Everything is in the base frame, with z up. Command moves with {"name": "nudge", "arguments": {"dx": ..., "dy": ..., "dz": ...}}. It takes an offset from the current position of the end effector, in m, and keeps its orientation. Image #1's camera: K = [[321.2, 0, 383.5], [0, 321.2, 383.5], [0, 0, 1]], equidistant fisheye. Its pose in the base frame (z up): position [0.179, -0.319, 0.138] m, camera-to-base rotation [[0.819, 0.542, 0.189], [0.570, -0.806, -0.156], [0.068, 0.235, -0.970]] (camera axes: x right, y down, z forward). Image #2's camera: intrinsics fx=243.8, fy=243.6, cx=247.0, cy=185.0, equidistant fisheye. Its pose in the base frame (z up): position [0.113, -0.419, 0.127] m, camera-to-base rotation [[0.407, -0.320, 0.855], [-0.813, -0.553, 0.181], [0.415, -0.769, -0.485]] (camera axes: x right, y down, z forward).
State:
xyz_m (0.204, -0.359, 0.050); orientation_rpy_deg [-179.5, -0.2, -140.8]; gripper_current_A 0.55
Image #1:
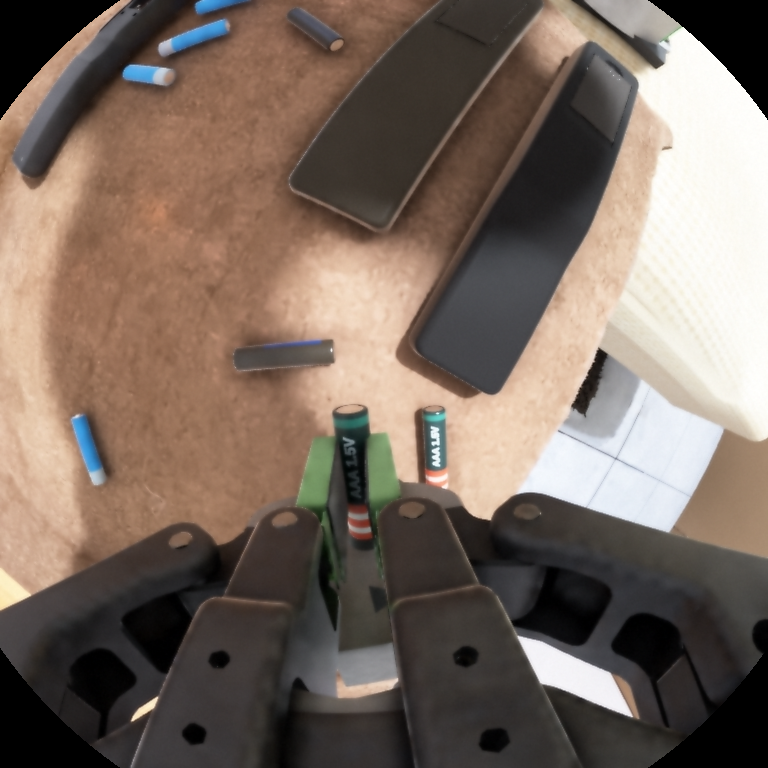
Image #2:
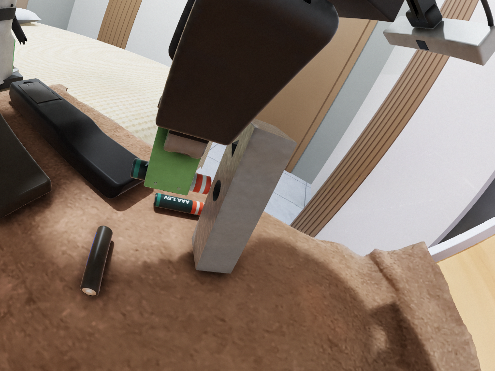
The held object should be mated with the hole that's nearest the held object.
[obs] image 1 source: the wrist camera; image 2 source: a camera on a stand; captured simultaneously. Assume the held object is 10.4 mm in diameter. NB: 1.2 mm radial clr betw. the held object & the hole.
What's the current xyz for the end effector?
(0.204, -0.359, 0.050)
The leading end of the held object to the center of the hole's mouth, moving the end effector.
{"name": "nudge", "arguments": {"dx": 0.003, "dy": -0.003, "dz": -0.002}}
